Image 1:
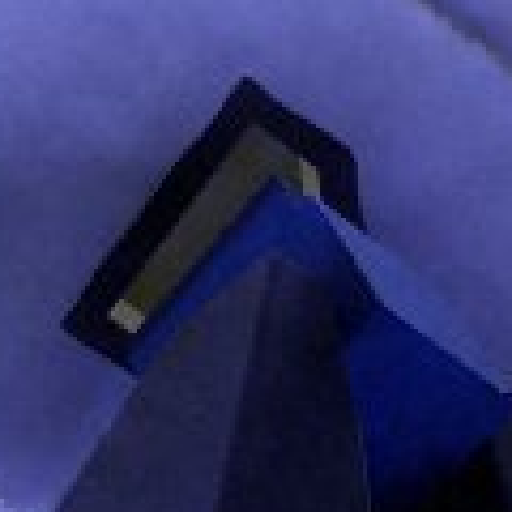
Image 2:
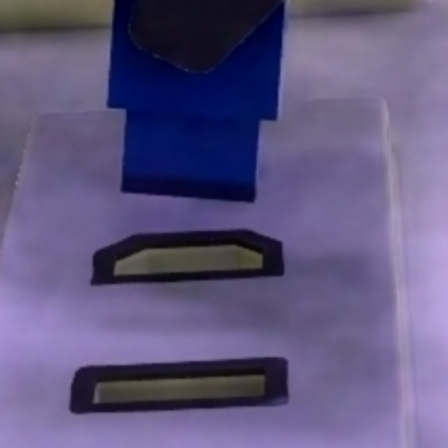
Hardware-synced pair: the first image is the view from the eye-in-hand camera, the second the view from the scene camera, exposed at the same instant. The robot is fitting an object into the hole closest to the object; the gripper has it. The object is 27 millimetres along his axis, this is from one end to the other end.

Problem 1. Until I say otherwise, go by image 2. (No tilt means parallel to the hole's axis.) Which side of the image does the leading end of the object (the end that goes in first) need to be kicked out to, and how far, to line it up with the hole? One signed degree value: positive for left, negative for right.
-8°
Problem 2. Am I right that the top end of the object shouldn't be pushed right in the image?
Yes
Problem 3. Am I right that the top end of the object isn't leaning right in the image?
No
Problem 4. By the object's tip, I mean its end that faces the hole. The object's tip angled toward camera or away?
toward
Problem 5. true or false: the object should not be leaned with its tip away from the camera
false
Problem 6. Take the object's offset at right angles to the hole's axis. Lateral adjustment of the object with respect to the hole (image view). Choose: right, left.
Left
